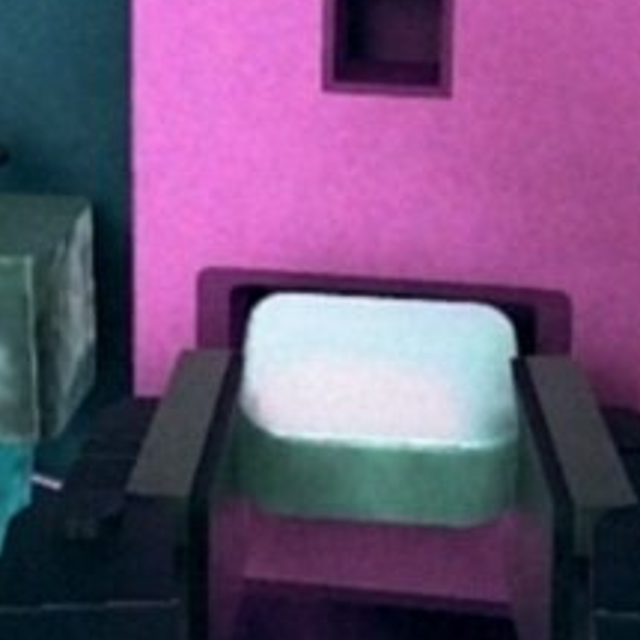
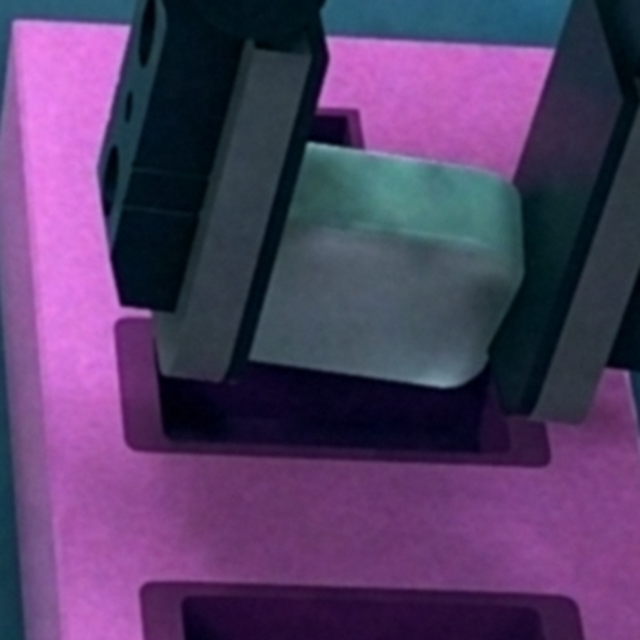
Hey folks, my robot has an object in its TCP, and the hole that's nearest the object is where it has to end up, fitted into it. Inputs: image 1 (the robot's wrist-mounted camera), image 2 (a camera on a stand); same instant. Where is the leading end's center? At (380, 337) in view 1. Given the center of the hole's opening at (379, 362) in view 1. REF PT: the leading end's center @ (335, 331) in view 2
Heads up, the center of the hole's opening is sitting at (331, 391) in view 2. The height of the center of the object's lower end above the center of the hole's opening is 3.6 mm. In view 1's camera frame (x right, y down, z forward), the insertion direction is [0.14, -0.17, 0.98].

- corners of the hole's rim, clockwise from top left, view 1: (229, 282), (537, 303), (531, 442), (228, 418)
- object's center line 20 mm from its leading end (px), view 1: (376, 467)
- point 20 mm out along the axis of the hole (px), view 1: (356, 451)
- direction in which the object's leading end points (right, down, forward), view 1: [0.05, -0.38, 0.93]
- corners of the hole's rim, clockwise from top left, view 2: (152, 329), (493, 344), (512, 454), (163, 440)
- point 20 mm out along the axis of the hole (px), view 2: (361, 227)
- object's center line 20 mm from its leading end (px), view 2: (389, 201)
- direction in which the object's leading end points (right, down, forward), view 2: [-0.27, 0.55, 0.79]
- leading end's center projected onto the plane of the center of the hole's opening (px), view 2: (330, 360)
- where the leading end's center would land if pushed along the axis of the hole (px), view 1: (383, 323)
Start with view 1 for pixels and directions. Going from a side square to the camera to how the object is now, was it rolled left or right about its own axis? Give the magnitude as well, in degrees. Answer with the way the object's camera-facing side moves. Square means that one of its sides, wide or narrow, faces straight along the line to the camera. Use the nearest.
right, 1°
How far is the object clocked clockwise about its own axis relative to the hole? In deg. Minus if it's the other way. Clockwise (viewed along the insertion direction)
2
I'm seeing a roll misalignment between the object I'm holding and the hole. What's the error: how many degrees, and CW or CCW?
2° CW
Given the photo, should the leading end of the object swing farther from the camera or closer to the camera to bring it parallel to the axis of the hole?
farther
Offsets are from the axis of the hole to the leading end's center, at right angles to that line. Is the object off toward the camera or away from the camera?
toward the camera
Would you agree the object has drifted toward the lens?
Yes
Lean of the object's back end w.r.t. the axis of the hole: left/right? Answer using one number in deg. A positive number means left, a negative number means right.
-8
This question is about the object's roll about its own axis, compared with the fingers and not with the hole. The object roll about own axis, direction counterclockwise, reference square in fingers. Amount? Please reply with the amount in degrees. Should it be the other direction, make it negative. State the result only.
-2
